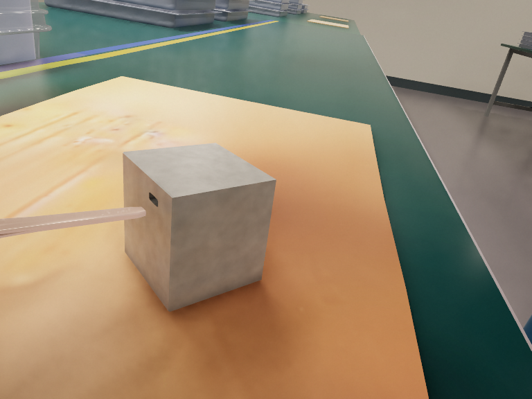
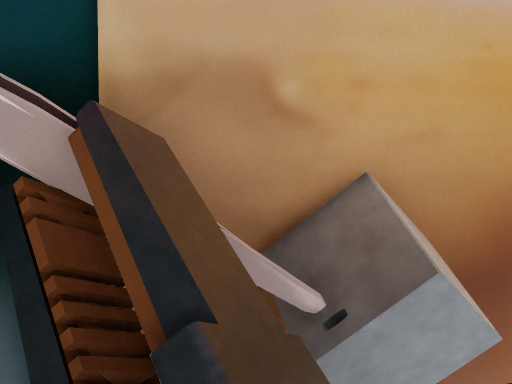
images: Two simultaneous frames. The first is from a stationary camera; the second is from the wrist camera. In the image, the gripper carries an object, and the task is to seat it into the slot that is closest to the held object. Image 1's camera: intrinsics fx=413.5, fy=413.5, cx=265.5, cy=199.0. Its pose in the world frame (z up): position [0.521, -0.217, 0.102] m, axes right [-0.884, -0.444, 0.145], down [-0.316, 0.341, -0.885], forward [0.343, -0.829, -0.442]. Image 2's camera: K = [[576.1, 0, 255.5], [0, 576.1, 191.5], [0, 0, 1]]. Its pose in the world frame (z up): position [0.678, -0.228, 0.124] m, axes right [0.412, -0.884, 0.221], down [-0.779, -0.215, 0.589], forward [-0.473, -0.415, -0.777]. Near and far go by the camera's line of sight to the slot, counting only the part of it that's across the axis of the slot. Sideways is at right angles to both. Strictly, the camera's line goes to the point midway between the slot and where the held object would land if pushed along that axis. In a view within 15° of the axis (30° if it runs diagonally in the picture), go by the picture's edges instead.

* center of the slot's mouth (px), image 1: x=153, y=199
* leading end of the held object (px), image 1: x=143, y=211
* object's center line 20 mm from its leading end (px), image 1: x=74, y=219
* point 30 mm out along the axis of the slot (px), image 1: x=47, y=218
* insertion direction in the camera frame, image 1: [0.79, -0.16, 0.59]
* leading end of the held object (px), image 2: x=319, y=306
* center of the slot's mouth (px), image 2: x=335, y=319
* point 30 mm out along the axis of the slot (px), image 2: x=258, y=260
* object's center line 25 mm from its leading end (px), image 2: x=255, y=268
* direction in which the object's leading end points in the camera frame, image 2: [0.61, 0.46, 0.65]
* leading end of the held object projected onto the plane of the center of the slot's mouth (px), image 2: x=327, y=313
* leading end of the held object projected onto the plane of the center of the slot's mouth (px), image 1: x=154, y=209
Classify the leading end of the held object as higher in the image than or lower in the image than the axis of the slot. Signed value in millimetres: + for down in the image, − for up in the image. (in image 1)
3.0
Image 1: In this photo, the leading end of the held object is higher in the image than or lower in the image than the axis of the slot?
lower
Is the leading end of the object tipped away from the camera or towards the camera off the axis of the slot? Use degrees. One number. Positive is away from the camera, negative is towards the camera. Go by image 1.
5
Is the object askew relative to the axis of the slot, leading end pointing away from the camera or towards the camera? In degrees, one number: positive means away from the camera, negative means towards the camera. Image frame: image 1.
5
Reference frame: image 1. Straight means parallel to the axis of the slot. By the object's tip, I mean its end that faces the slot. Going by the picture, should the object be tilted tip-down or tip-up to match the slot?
tip-up
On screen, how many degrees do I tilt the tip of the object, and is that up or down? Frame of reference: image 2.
4°, down
